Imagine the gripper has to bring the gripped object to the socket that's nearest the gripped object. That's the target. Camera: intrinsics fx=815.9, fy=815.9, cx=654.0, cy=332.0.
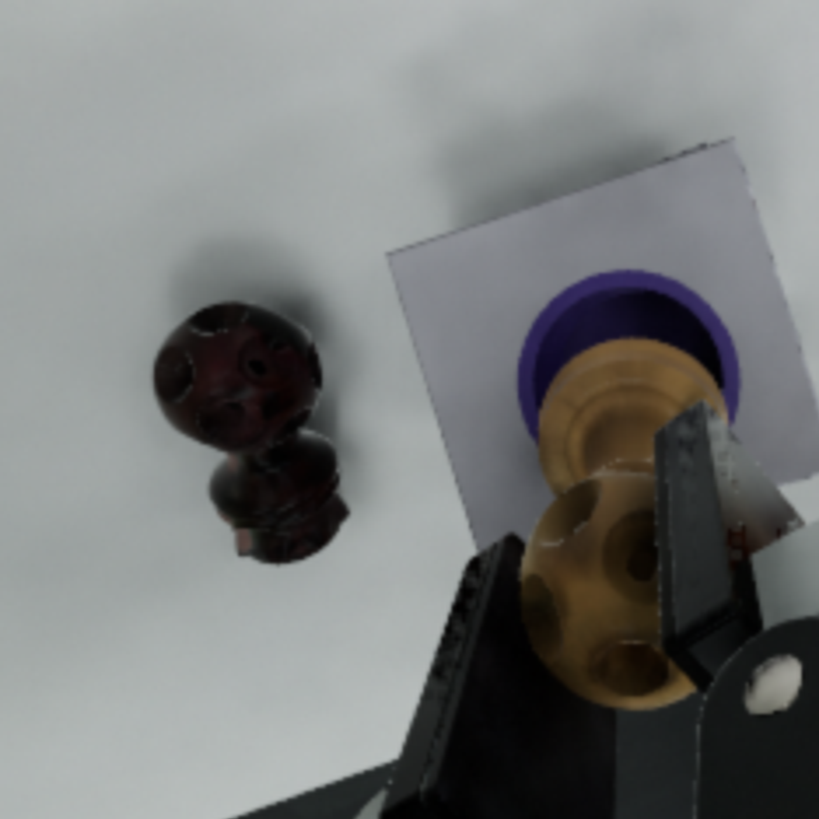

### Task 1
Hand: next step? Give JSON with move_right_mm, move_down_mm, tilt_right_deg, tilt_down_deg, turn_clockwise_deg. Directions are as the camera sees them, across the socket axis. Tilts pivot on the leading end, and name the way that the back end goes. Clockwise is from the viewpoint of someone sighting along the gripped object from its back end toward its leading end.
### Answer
{"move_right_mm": -1.9, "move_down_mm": -6.5, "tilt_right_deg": -5, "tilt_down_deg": -16, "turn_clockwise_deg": 0}
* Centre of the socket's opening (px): (627, 382)
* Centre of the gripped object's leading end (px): (634, 425)
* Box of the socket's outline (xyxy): [533, 286, 723, 478]
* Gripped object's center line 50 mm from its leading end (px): (622, 617)
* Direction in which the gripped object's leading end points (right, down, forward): [0.00, -0.29, 0.96]
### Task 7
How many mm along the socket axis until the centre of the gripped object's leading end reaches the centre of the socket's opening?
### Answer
Unclear when looking along the axis: roughly 0 to 15 mm. A side view would settle it.
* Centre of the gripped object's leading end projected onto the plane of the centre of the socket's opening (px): (638, 420)
